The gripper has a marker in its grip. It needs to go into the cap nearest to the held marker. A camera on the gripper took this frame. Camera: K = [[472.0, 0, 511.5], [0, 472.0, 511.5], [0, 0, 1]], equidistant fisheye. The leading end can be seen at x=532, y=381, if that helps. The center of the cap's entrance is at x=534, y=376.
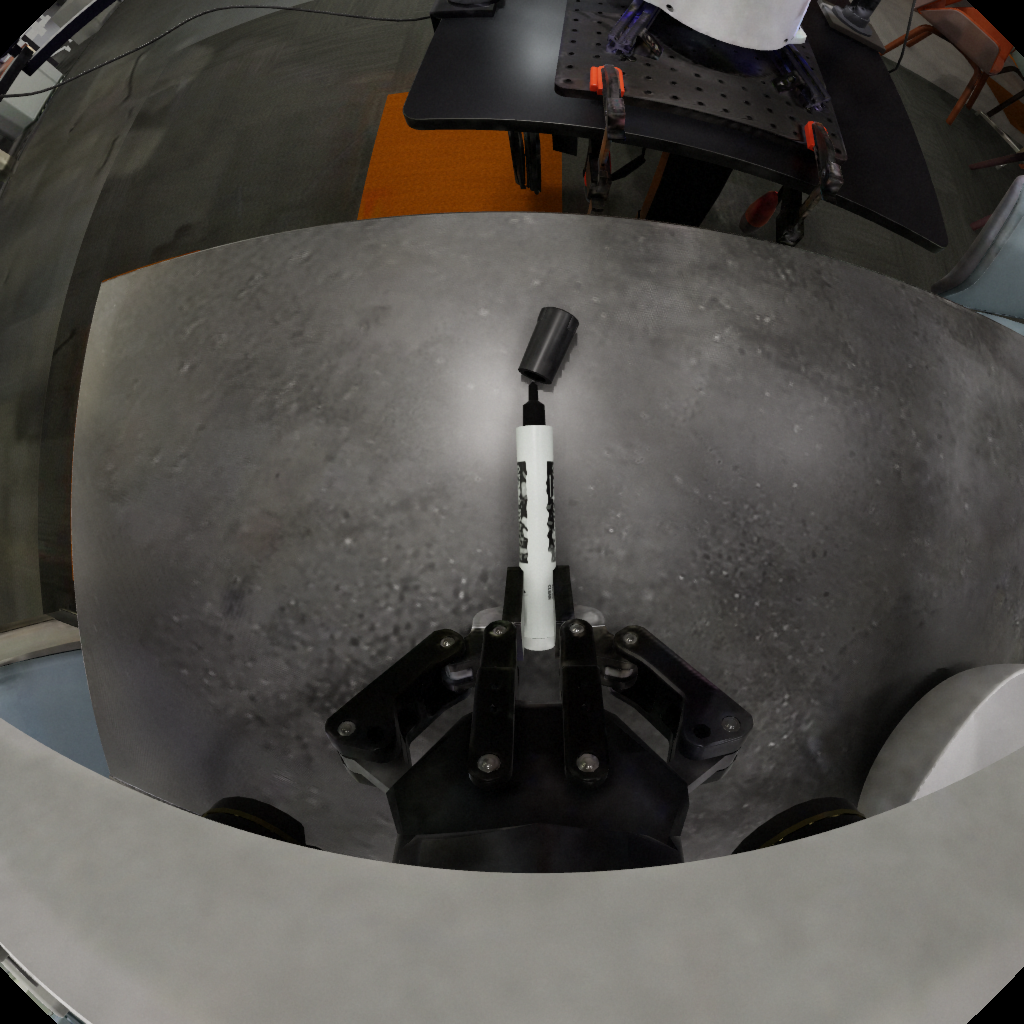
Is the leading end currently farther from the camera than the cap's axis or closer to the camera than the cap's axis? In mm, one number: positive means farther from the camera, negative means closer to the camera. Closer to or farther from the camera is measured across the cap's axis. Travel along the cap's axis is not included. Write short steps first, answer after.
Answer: Leading end at x=532, y=381, cap at x=534, y=376
Gap along the axis ≈ 2.8 mm
Pushed straight in, it lands at x=535, y=375
Its miss has a component of 1.1 px closer to the camera
Scale that way ≈ 0.52 px/mm
Offset = 1.1 / 0.52 = 2.1 mm
So: -2.1
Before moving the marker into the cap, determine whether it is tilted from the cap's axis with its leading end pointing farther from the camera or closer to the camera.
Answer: farther
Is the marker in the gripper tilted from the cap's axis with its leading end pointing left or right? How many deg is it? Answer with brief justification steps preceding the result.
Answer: Leading end at x=532, y=381
50 mm back along its center line: x=536, y=494
If it were straight, that would be at x=488, y=485
The difference has a component of 47.4 px right
At about 2.32 px/mm, that's 47.4 / 2.32 = 20.4 mm
Its tail end leans asin(20.4 / 50) = 24° that way, so its leading end points left
So: left, 24°
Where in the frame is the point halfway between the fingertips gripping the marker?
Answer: x=538, y=583
